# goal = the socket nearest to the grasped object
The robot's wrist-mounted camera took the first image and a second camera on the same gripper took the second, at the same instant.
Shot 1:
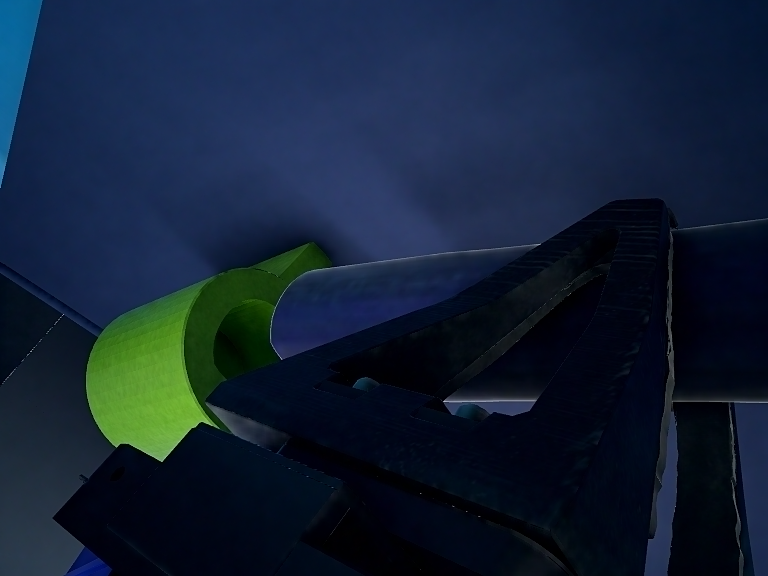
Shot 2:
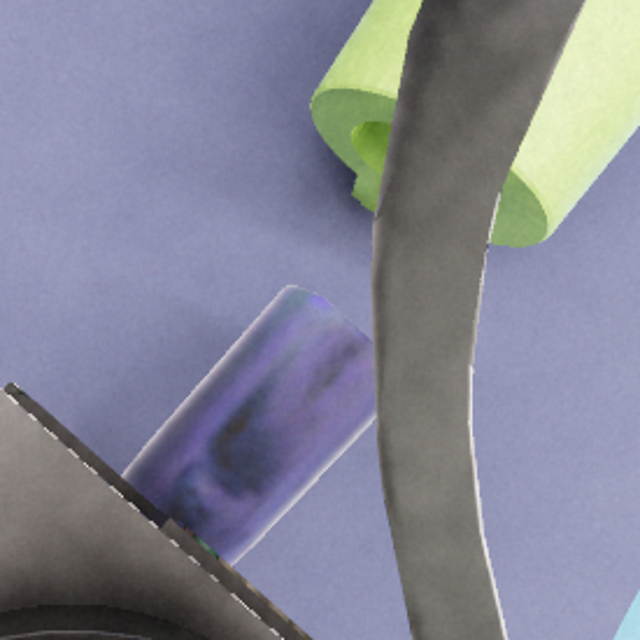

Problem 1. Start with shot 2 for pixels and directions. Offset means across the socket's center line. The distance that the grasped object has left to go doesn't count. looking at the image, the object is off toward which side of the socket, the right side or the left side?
the right side
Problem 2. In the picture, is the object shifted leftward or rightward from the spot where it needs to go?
It's shifted rightward.
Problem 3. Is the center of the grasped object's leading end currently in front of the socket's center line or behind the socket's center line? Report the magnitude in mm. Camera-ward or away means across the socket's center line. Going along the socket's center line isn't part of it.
4.7 mm in front
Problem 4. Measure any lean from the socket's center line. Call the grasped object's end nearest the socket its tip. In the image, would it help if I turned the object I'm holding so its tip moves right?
No
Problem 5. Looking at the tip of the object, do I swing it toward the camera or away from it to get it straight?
Toward
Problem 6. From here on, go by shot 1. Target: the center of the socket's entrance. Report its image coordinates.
(261, 355)
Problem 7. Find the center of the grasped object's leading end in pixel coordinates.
(316, 334)
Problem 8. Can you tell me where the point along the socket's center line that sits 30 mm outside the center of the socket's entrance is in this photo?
(328, 336)
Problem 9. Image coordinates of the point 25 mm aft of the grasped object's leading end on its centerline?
(388, 330)
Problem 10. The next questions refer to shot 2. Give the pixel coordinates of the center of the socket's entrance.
(421, 173)
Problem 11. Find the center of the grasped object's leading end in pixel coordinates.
(344, 334)
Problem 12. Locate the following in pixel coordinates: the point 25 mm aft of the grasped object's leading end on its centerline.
(264, 422)
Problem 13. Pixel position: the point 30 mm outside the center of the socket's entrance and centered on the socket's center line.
(329, 300)
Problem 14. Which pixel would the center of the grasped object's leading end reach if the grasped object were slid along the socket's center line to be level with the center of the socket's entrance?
(456, 184)
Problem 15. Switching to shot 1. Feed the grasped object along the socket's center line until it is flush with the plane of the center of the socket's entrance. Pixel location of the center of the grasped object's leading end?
(238, 356)
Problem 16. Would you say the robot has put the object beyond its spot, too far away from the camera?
No
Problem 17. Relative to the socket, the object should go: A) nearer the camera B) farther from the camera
B
